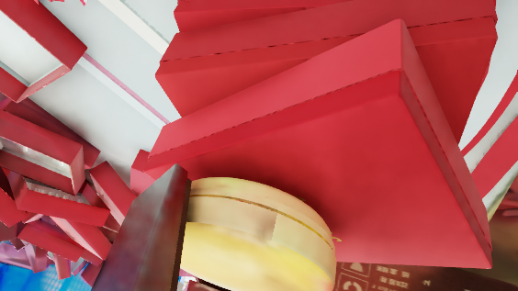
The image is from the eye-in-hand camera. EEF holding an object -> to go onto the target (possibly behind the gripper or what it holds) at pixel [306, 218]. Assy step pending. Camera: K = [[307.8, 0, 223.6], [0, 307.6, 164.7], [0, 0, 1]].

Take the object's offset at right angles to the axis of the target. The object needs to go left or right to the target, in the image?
Right
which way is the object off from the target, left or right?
left
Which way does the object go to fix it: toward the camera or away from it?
Away from the camera, 1.4 mm.
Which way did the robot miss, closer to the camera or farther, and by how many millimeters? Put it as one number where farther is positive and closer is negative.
-1.4 mm
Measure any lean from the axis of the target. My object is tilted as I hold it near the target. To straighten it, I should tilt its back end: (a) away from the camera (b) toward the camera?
a
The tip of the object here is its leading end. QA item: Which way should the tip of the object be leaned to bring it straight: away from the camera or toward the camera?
The tip should be leaned 5° toward the camera.
